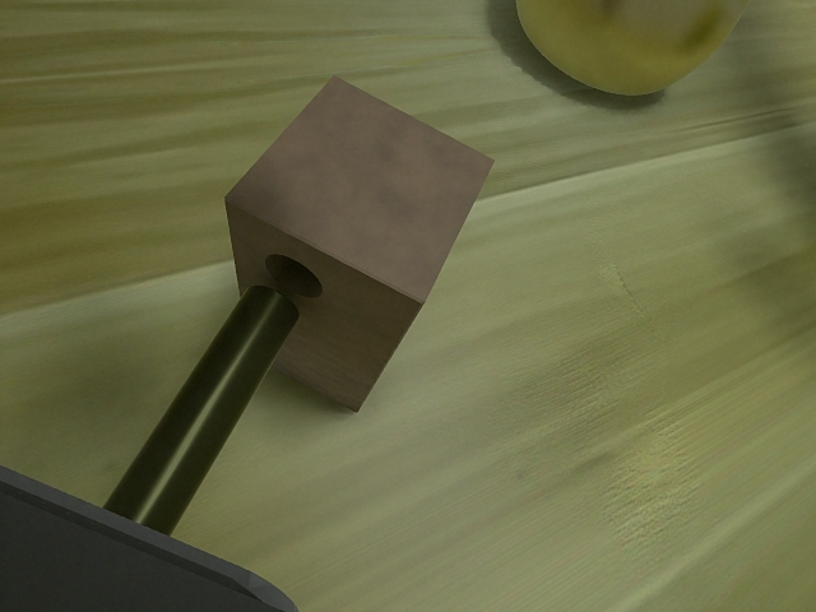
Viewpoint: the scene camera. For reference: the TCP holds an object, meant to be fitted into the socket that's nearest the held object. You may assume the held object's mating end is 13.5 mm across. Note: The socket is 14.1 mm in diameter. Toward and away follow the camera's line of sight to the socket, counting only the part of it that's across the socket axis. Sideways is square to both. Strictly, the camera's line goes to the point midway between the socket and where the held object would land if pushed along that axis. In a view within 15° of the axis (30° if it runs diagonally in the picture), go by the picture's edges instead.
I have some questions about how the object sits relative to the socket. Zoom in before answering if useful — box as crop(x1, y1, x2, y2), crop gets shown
crop(50, 220, 400, 570)
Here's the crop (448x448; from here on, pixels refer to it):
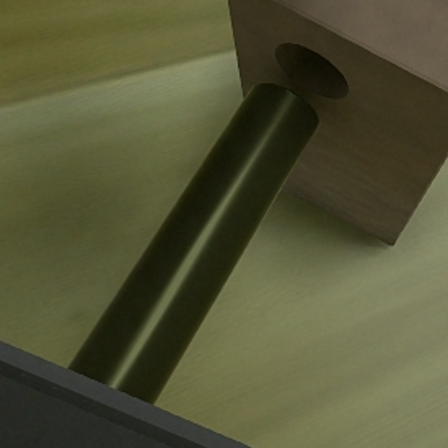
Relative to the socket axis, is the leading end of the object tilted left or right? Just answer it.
Left
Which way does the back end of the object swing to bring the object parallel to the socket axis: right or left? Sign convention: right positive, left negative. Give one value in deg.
-3
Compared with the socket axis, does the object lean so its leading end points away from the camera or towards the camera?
Away
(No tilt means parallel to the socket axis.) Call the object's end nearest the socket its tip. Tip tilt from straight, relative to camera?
5° away from the camera.
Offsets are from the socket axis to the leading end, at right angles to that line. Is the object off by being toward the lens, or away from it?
Away from the lens, 10.4 mm.
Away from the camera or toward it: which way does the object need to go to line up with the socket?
toward
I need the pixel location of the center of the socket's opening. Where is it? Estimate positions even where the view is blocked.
(311, 72)
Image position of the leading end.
(286, 104)
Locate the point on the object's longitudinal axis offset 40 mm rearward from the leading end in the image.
(157, 316)
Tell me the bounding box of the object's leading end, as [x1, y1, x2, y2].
[252, 79, 321, 127]
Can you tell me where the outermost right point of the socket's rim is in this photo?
(346, 95)
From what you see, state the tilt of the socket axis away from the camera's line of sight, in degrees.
64 degrees
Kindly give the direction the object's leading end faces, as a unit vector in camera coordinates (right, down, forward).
[0.31, -0.78, 0.55]
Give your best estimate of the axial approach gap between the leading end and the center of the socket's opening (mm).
3.2 mm
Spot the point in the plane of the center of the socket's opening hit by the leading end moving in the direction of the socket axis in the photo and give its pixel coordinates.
(295, 91)
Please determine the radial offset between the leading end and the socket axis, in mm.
10.4 mm
